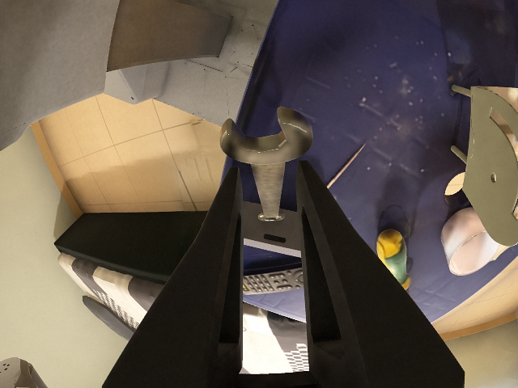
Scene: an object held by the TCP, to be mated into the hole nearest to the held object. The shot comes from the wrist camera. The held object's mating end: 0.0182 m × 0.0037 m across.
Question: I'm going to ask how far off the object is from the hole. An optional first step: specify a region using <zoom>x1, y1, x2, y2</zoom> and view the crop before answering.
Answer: <zoom>220, 140, 340, 260</zoom>
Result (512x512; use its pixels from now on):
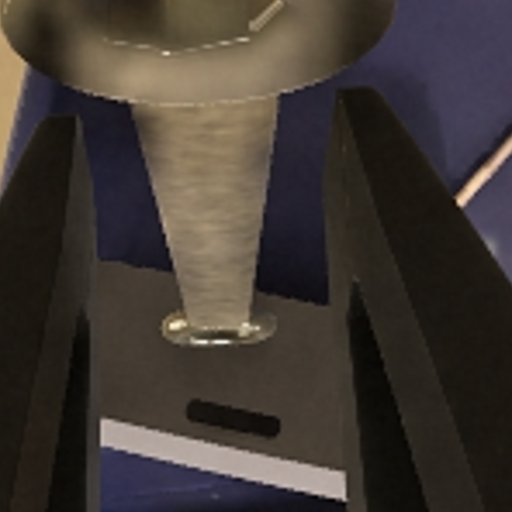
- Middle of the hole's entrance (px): (232, 418)
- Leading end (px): (219, 336)
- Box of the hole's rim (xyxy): [185, 399, 280, 437]
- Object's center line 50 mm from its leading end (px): (215, 266)
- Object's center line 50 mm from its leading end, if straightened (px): (212, 175)
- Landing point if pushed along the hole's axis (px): (221, 396)
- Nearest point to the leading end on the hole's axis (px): (232, 362)
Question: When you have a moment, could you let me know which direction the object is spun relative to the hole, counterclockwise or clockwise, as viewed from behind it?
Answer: Counterclockwise
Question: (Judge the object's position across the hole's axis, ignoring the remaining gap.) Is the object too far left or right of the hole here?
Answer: left
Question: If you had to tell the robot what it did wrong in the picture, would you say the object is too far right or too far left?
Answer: I'd say it's too far left.
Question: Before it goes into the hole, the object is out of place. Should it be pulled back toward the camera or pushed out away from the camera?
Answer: Pulled back
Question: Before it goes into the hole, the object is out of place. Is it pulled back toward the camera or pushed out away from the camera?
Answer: Pushed out
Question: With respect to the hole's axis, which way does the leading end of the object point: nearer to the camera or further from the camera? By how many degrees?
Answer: Further, 14 degrees
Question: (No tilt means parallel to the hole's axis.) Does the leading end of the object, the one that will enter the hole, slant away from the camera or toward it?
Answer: away
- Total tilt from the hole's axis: 14 degrees
